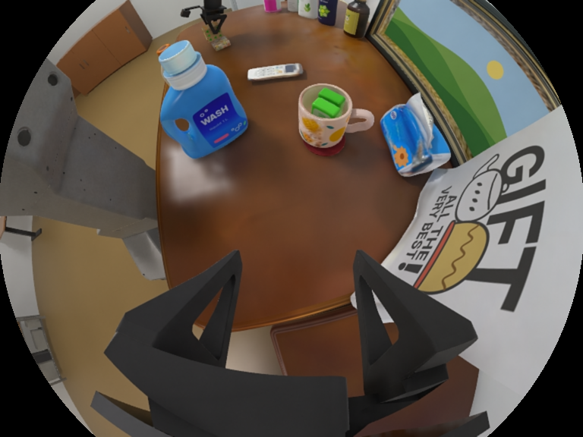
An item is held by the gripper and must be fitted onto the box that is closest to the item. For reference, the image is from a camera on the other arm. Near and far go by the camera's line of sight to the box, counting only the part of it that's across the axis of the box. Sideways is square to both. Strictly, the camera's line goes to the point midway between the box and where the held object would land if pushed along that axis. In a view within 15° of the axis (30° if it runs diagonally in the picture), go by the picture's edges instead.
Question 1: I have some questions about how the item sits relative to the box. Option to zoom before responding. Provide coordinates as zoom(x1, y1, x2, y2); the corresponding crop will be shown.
zoom(180, 0, 280, 100)
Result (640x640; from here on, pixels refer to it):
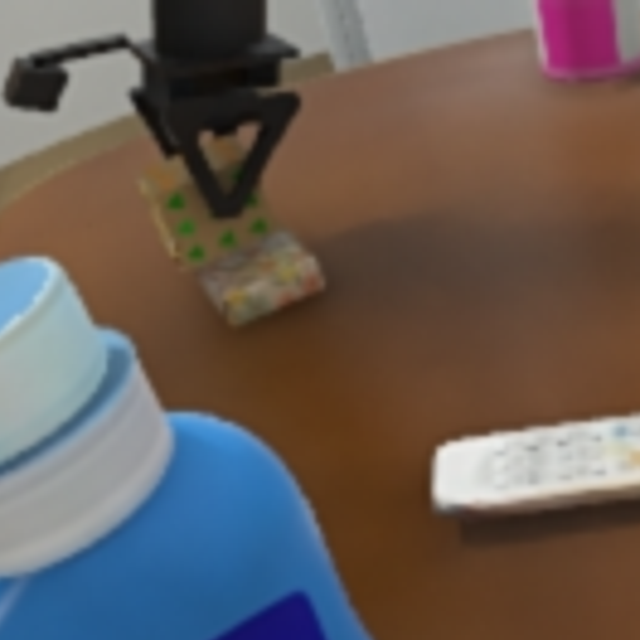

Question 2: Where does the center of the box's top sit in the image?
(243, 249)

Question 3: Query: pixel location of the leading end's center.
(221, 239)

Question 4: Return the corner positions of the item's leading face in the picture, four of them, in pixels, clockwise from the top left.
(165, 246), (255, 207), (279, 232), (185, 273)

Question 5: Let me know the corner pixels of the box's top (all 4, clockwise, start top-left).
(178, 241), (263, 204), (316, 259), (222, 300)

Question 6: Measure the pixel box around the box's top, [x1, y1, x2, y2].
[178, 204, 316, 300]

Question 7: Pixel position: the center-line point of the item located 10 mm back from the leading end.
(215, 225)

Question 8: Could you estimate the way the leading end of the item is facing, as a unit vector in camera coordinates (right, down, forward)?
[0.05, 0.20, 0.98]

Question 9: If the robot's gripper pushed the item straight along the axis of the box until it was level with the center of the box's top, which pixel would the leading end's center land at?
(224, 247)

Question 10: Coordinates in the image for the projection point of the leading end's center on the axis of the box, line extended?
(240, 240)

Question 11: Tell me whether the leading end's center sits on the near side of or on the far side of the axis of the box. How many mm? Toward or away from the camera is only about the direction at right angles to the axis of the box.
Can't tell exactly from this view: probably between 4.0 mm to the far side and 34.0 mm to the far side. A closer look or another angle would help.

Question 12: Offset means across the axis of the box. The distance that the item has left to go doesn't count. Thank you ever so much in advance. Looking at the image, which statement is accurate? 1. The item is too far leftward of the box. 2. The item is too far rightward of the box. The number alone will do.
1

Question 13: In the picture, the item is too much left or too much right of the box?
Too much left
